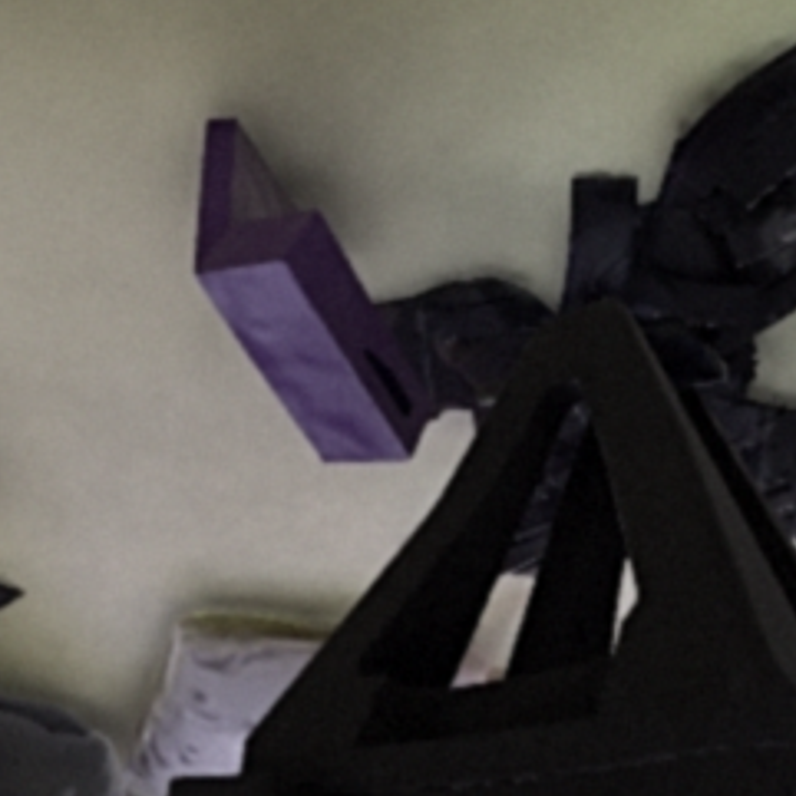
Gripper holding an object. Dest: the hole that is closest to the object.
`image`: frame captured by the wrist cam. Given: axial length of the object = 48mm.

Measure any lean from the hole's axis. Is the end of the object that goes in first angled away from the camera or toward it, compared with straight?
away
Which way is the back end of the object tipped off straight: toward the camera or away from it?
The back end is tipped toward the camera.
